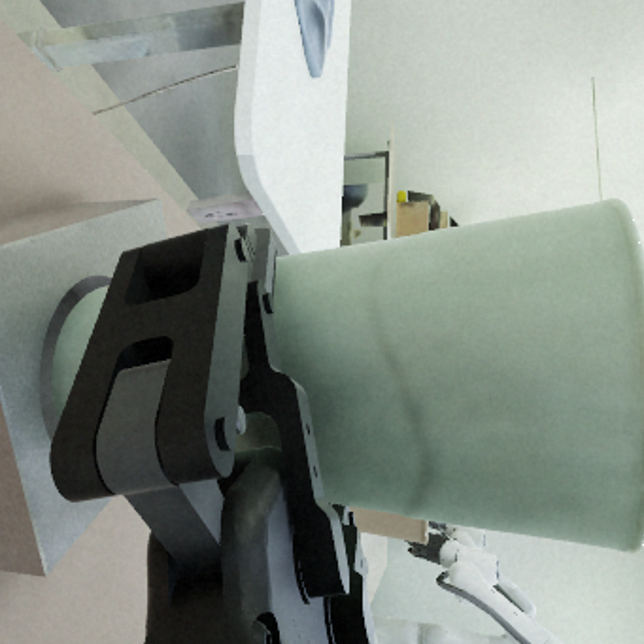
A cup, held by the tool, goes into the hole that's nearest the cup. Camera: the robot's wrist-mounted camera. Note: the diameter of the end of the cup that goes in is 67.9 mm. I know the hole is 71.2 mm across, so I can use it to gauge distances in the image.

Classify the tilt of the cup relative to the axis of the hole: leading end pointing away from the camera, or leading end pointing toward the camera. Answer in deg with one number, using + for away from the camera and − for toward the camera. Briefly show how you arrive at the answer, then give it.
If it were straight, the cup would be seen about 60° from end-on
It's seen about 52° from end-on
Its rear end leans 60 - 52 = 8° toward the camera, so its leading end points away from the camera
Answer: +8
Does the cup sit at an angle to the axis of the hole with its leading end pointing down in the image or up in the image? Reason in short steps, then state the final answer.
Leading end at (114, 375)
50 mm back along its center line: (237, 374)
If it were straight, that would be at (245, 379)
The difference has a component of 5.0 px up in the image
At about 2.98 px/mm, that's 5.0 / 2.98 = 1.7 mm
Its rear end leans asin(1.7 / 50) = 2° that way, so its leading end points down in the image
Answer: down
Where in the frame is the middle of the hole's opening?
(102, 372)
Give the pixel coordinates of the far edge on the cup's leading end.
(164, 376)
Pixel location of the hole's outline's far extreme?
(147, 374)
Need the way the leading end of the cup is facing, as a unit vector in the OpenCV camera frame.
[-0.92, 0.04, 0.39]
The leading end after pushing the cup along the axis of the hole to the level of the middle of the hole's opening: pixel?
(102, 374)
